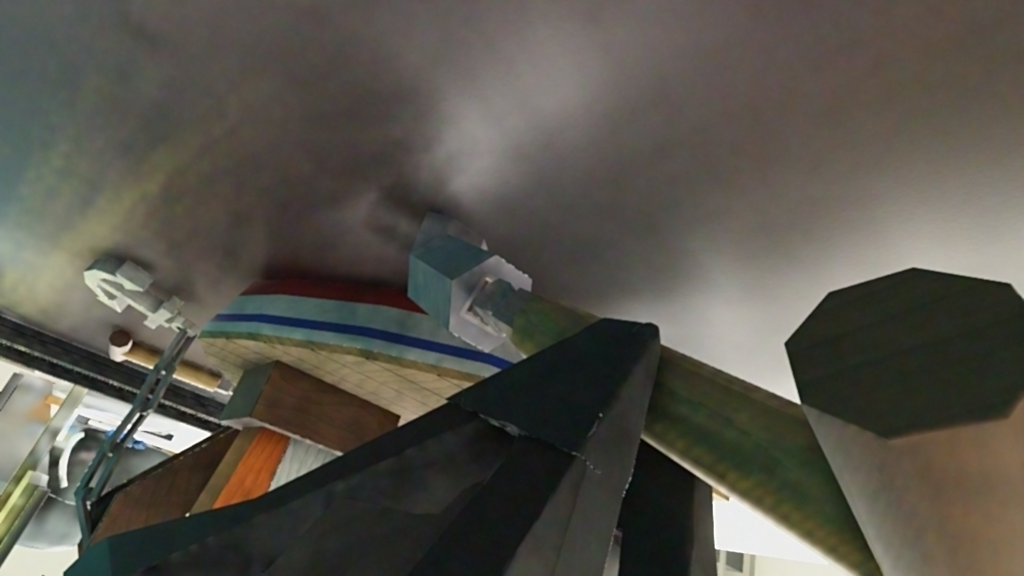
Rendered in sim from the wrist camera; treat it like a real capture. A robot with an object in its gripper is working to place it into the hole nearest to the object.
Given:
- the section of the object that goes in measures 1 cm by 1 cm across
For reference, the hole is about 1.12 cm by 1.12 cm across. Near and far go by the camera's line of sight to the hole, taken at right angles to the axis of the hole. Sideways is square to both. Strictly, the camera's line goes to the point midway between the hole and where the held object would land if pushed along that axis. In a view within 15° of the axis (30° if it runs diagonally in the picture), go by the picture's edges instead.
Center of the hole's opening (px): (491, 304)
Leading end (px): (490, 300)
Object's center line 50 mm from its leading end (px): (604, 363)
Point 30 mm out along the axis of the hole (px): (546, 338)
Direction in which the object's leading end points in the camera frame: [-0.46, -0.21, 0.86]
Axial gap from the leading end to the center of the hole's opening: 3 mm
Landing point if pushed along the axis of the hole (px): (485, 298)
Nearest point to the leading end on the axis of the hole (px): (495, 307)
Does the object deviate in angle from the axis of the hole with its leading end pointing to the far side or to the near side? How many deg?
Near side, 1°
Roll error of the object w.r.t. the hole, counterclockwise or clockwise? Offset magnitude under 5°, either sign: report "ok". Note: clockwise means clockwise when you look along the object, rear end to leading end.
Clockwise
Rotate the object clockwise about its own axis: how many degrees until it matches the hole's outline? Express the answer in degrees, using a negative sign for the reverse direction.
-18
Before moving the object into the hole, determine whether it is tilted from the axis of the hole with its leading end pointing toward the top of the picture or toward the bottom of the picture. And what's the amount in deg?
Down, 1°
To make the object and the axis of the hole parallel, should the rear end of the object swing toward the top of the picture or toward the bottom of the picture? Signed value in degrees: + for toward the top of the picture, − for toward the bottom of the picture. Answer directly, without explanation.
-1
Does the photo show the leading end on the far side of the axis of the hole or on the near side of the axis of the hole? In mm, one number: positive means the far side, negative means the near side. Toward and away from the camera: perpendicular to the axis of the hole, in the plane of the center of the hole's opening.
-2
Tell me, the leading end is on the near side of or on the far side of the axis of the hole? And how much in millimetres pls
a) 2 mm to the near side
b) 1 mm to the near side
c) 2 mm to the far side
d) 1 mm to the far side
a
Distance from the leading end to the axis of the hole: 3 mm
